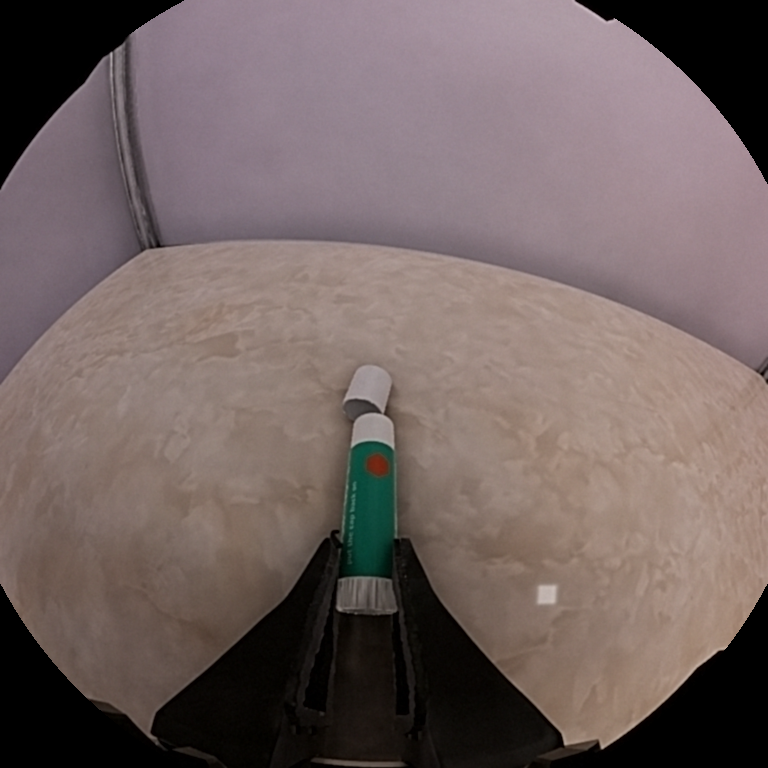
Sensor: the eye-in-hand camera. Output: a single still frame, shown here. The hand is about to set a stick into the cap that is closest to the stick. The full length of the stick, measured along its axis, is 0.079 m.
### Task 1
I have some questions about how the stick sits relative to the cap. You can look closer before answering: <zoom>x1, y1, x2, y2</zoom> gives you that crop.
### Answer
<zoom>260, 390, 500, 630</zoom>
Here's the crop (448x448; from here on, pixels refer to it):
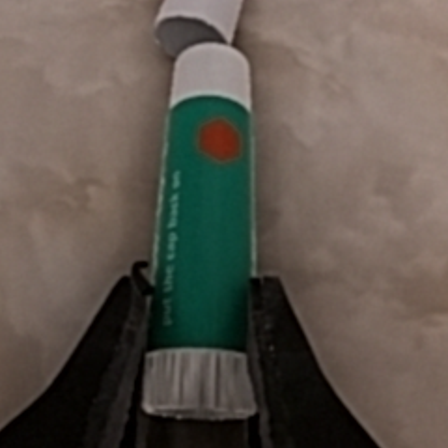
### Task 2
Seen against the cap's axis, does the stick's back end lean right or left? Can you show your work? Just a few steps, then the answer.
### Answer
Leading end at [212, 68]
50 mm back along its center line: [204, 263]
If it were straight, that would be at [152, 265]
The difference has a component of 46.1 px right
At about 5.2 px/mm, that's 46.1 / 5.2 = 8.9 mm
Its back end leans asin(8.9 / 50) = 10° that way, so its leading end points left
Final answer: right
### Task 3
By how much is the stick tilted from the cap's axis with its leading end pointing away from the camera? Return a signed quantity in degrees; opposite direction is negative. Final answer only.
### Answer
+9
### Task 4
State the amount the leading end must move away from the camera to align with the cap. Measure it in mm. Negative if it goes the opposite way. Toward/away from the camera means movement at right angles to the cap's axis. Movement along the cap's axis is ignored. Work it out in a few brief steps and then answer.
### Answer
Leading end at [212, 68], cap at [190, 40]
Gap along the axis ≈ 5.4 mm
Pushed straight in, it lands at [217, 50]
Its miss has a component of 1.3 px away from the camera
Scale that way ≈ 2.35 px/mm
Offset = 1.3 / 2.35 = 0.6 mm
Final answer: -0.6
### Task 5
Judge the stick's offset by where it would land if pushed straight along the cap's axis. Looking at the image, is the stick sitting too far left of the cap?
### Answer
No
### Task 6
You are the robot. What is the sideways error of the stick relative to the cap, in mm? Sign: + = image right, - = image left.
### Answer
+7.1 mm
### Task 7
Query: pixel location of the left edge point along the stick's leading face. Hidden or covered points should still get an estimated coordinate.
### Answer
[175, 61]
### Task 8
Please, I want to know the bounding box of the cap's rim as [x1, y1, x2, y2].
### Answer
[155, 15, 226, 63]
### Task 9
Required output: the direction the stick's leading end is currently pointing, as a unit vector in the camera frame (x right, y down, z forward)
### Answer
[0.01, -0.64, 0.77]
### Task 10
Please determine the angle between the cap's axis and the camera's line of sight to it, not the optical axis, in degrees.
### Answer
54
